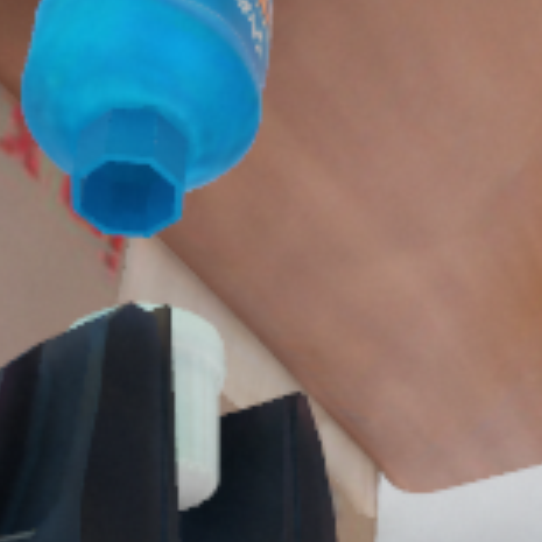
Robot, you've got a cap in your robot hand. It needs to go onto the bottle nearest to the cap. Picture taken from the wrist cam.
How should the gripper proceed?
Tilt the cap's back end 7 degrees to the left and 3 degrees toward the viewer, pivoting on its leading end. Shift the cap 5 mm to the left and 4 mm toward the viewer. Then push it straight on.
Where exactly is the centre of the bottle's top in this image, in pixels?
[127, 197]
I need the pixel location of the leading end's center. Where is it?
[139, 349]
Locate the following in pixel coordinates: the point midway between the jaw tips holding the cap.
[175, 395]
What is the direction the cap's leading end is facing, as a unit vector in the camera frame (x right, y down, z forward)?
[-0.02, -0.87, 0.49]
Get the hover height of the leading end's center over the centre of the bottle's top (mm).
29 mm
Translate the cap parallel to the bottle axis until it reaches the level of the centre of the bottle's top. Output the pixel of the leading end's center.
[154, 217]
